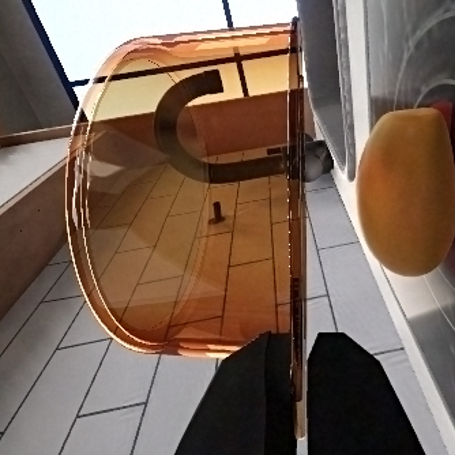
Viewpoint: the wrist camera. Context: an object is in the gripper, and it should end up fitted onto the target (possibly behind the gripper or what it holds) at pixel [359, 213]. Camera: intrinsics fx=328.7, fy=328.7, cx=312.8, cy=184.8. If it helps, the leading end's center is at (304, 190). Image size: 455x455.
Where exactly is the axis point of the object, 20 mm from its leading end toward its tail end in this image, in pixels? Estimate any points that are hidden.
(231, 192)
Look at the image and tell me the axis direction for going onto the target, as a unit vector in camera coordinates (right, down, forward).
[0.98, -0.18, 0.06]
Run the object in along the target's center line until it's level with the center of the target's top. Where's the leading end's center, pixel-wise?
(352, 182)
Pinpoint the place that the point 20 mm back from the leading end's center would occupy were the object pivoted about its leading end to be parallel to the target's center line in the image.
(231, 204)
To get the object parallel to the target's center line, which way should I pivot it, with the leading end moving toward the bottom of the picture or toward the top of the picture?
Up
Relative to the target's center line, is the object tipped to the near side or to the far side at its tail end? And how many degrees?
Far side, 2 deg
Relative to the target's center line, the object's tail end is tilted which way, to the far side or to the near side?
Far side
